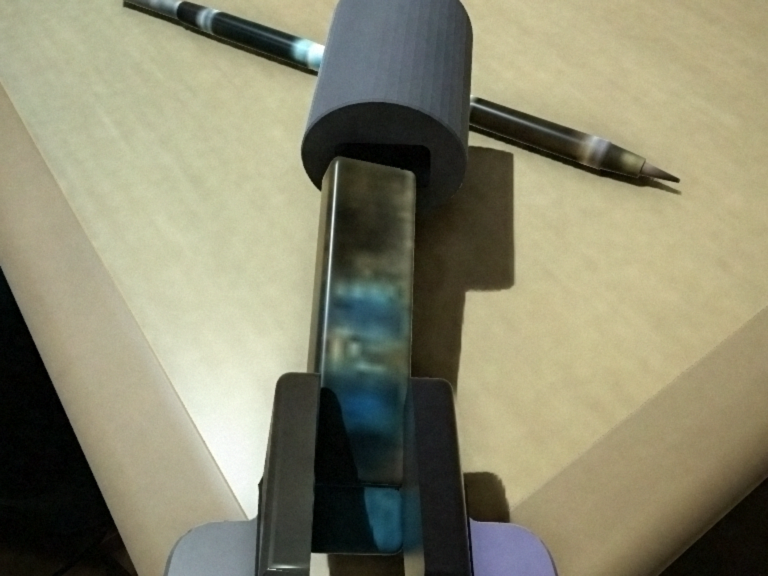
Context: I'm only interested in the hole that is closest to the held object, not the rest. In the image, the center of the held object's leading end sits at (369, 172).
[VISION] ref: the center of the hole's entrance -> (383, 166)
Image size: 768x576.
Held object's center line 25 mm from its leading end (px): (362, 282)
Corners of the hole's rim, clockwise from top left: (332, 142), (430, 145), (430, 188), (340, 185)
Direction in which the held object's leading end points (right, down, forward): [0.04, -0.94, 0.33]
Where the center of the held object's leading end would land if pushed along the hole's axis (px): (370, 165)
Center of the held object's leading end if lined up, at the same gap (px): (382, 173)
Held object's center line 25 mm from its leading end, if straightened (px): (354, 269)

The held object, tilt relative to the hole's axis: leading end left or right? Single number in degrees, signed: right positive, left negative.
-5

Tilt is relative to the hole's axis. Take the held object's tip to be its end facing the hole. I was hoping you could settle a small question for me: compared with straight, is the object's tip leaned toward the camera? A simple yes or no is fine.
Yes

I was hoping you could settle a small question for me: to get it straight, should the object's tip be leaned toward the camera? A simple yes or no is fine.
No

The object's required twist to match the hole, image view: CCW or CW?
CCW

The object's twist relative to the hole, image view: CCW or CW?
CW

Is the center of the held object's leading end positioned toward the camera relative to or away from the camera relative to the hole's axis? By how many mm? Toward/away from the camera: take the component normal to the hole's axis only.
0 mm

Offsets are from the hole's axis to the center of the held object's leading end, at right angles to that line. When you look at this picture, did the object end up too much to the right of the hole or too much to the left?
left

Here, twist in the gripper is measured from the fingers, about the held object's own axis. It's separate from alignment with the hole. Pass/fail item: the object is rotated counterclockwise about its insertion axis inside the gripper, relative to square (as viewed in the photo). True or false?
False

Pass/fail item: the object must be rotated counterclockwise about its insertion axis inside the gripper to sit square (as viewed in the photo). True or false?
True

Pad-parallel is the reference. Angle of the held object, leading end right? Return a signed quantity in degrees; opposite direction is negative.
1

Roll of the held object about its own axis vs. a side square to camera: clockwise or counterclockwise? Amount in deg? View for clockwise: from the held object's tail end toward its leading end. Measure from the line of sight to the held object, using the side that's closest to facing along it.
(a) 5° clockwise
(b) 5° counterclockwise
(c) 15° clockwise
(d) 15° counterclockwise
c
